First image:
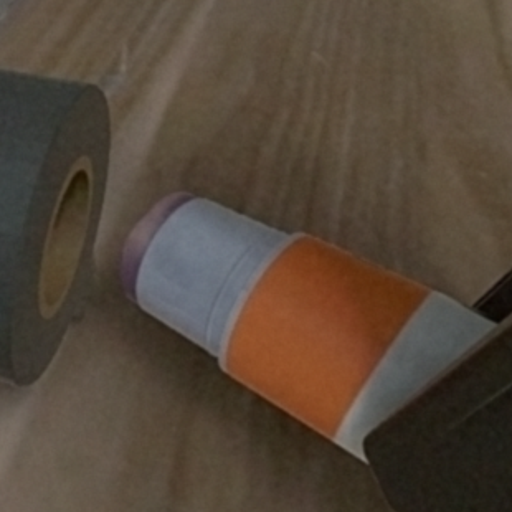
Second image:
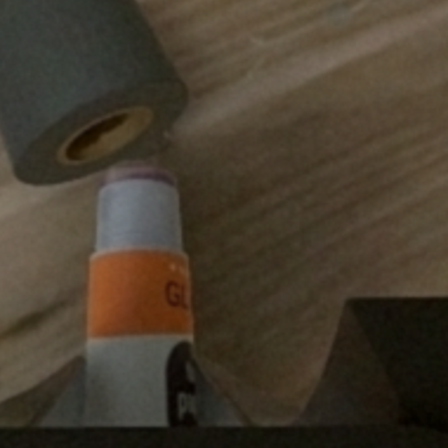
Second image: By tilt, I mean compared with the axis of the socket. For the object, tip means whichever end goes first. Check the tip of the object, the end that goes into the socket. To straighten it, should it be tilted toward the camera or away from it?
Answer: Toward the camera
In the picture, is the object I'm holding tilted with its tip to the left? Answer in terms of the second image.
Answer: No
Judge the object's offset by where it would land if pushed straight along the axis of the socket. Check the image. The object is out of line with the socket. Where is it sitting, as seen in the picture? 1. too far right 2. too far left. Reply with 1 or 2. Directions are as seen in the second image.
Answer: 1
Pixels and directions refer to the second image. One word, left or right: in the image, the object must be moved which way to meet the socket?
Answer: left
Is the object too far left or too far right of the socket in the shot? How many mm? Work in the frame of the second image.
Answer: Right, 4 mm
